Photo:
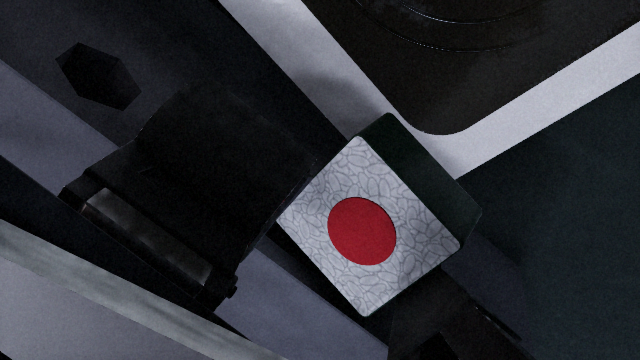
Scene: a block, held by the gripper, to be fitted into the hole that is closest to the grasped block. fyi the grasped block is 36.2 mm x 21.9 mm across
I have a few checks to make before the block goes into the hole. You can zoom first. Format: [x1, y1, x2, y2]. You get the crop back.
[230, 60, 530, 360]
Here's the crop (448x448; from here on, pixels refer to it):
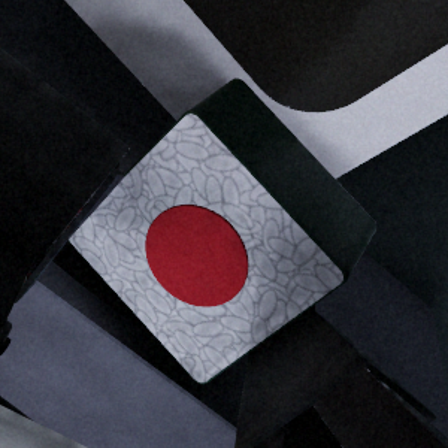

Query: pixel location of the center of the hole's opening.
x=131, y=274

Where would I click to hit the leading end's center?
x=156, y=286

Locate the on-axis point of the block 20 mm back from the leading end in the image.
x=225, y=226

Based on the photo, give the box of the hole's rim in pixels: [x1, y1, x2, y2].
[41, 182, 207, 371]

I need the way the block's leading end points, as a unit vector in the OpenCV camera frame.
[-0.59, 0.59, 0.56]

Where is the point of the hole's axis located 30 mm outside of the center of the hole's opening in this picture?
x=240, y=185

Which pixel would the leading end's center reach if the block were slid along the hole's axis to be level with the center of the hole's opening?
x=139, y=298

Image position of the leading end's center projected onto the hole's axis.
x=147, y=261

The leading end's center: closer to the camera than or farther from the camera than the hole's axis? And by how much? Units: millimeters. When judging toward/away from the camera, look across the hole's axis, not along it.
2.8 mm closer

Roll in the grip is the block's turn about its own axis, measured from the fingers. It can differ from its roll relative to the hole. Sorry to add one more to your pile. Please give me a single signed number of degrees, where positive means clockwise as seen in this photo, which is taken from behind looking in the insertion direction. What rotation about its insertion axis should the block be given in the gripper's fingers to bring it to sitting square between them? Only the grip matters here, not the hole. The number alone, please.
-14

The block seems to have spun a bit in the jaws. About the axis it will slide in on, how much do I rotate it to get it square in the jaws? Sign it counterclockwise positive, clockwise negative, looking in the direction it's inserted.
14°

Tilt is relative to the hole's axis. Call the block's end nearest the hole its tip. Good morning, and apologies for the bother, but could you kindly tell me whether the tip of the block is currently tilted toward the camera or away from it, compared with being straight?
Away

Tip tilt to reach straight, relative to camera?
3° toward the camera.

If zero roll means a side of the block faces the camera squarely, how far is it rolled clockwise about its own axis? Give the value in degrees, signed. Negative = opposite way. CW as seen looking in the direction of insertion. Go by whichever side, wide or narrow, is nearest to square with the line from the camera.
-3

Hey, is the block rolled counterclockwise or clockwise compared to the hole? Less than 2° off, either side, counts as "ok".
Clockwise

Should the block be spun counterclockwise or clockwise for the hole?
Counterclockwise

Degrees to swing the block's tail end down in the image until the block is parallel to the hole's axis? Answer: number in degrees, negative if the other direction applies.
2

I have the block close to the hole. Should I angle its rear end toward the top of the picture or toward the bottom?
Bottom
